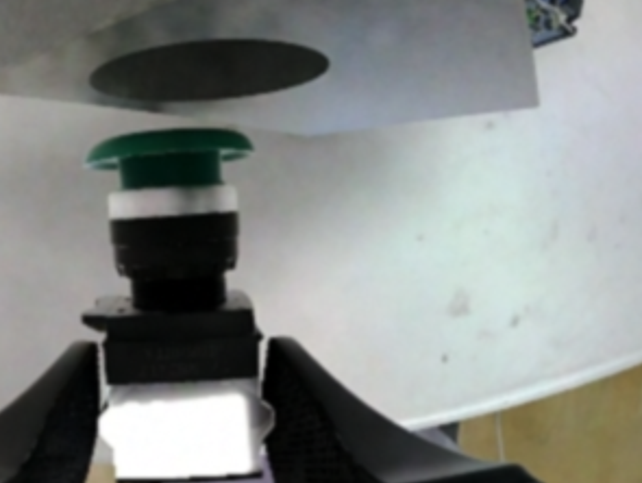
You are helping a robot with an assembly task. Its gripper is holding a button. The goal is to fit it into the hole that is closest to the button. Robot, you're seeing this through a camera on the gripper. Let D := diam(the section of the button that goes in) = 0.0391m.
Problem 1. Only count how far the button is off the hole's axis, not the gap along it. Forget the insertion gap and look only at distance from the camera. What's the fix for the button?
Move it toward the camera.
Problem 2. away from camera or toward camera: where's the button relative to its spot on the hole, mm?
away from camera, 25.3 mm
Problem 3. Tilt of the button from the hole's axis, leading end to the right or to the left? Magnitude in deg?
0 degrees
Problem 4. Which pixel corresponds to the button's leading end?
(169, 136)
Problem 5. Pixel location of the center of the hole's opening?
(209, 76)
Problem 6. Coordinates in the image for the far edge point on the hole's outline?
(206, 100)
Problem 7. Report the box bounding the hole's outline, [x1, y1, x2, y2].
[89, 39, 329, 101]
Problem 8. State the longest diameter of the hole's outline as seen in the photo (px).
241
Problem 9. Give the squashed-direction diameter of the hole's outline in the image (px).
60
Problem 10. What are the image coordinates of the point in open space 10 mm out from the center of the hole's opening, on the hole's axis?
(213, 130)
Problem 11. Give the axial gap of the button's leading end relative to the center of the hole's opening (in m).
0.0069
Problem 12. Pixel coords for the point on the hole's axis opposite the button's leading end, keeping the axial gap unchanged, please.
(212, 114)
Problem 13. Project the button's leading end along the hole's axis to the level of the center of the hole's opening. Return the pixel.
(167, 106)
